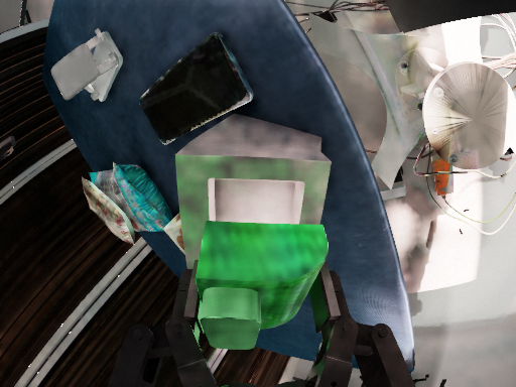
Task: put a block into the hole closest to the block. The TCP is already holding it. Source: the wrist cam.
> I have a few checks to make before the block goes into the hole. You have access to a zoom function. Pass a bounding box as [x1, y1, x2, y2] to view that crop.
[130, 137, 380, 387]
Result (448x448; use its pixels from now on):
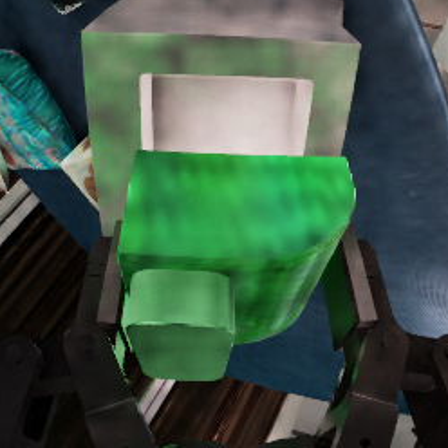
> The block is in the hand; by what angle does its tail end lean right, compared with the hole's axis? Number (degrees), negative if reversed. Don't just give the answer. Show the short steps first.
Leading end at (233, 219)
30 mm back along its center line: (236, 299)
If it were straight, that would be at (237, 285)
The difference has a component of 2.2 px left
At about 3.44 px/mm, that's 2.2 / 3.44 = 0.6 mm
Its tail end leans asin(0.6 / 30) = 1° that way, so its leading end points right
Answer: -1
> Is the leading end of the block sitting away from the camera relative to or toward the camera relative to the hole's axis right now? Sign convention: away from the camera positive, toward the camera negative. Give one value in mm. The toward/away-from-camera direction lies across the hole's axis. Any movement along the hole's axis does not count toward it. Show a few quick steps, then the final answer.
Leading end at (233, 219), hole at (223, 158)
Gap along the axis ≈ 33.0 mm
Pushed straight in, it lands at (230, 166)
Its miss has a component of 8.5 px away from the camera
Scale that way ≈ 2.09 px/mm
Offset = 8.5 / 2.09 = 4.1 mm
Answer: 4.1
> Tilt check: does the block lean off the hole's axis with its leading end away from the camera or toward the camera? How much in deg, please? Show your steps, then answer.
Leading end at (233, 219)
30 mm back along its center line: (236, 299)
If it were straight, that would be at (237, 285)
The difference has a component of 16.4 px away from the camera
At about 2.12 px/mm, that's 16.4 / 2.12 = 7.7 mm
Its tail end leans asin(7.7 / 30) = 15° that way, so its leading end points toward the camera
Answer: Toward, 15°
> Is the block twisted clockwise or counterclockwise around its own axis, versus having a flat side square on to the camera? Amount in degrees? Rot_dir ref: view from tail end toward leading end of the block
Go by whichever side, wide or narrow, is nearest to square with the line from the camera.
Clockwise, 6°
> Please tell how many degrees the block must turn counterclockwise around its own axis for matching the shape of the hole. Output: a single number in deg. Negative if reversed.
1
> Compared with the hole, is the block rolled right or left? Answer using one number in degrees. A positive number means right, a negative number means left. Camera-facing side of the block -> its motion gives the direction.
1
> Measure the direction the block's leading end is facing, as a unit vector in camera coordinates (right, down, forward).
[-0.02, -0.63, 0.77]
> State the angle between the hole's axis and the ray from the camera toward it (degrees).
32°
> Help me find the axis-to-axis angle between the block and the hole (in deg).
15°
